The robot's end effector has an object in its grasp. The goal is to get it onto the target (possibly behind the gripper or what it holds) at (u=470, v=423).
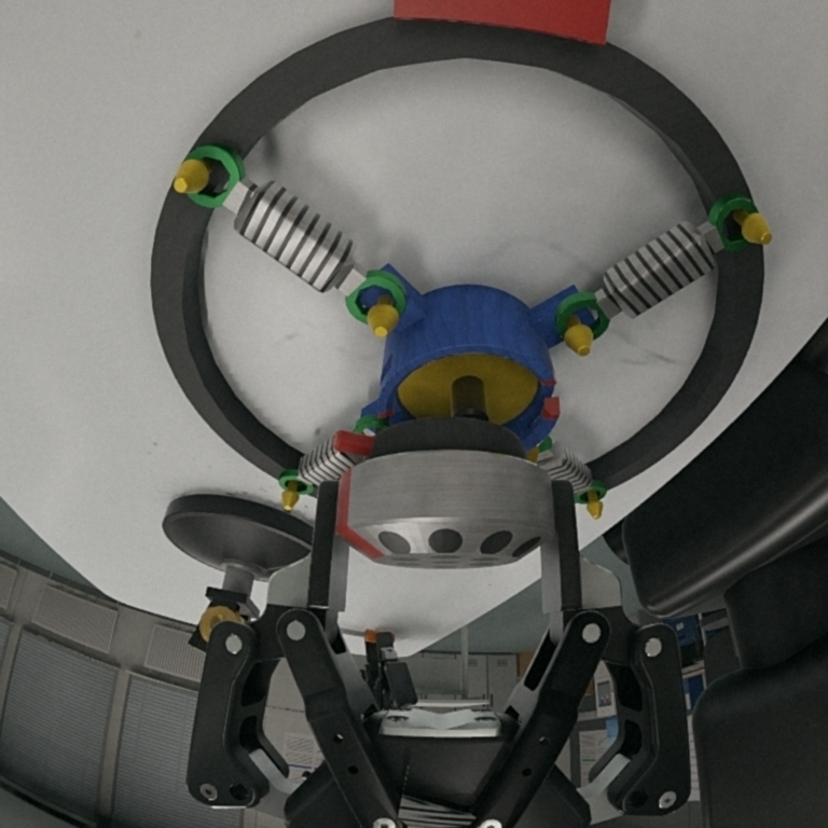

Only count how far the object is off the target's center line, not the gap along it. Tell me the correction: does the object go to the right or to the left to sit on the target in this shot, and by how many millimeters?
To the right, 8 millimeters

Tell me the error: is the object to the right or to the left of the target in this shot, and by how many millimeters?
To the left, 8 millimeters

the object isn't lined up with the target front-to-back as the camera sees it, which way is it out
back, away from the camera

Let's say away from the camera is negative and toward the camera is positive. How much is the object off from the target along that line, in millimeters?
-1 mm

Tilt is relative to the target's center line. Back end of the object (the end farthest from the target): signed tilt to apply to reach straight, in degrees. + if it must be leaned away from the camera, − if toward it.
-15°
